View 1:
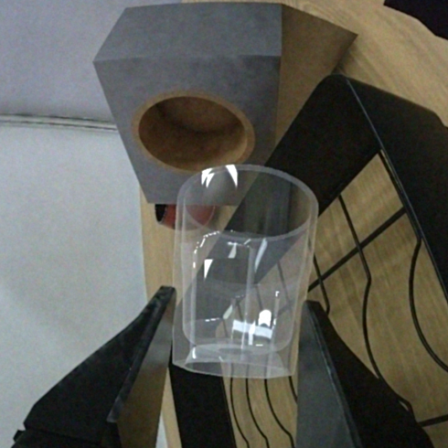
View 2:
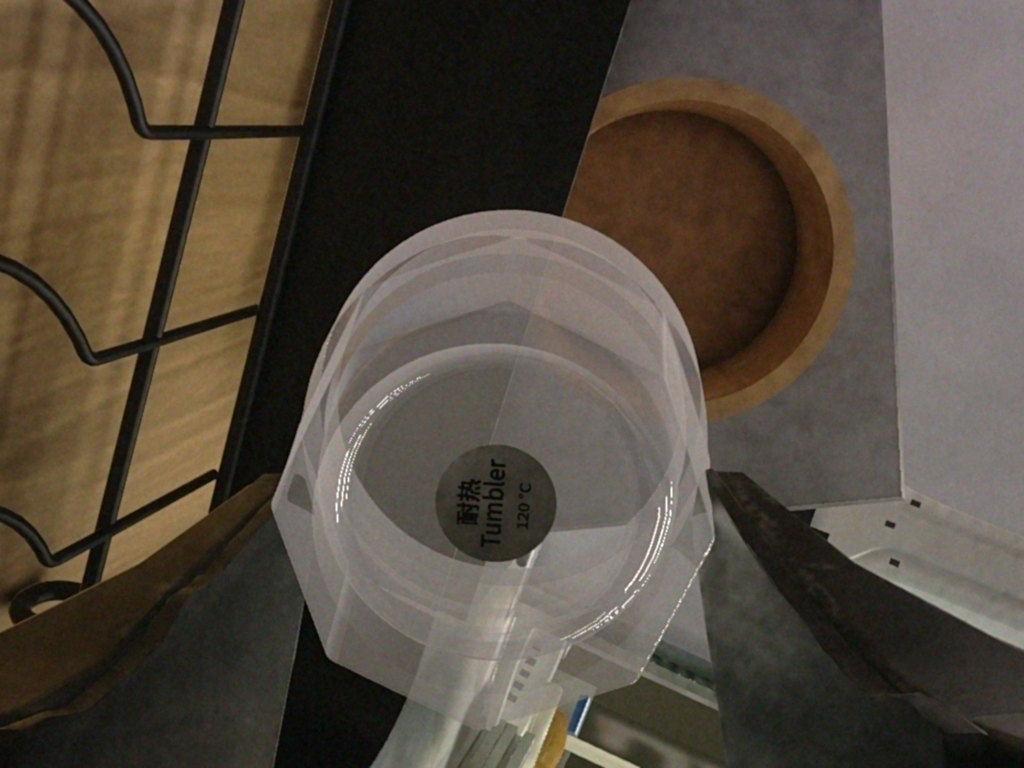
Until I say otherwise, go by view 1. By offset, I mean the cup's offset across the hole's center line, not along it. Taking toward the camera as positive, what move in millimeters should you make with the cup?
-23.4 mm
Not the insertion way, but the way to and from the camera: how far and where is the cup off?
23.4 mm too close to the camera
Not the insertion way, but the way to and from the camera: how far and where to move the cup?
23.4 mm farther from the camera
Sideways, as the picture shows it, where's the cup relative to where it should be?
Too far right
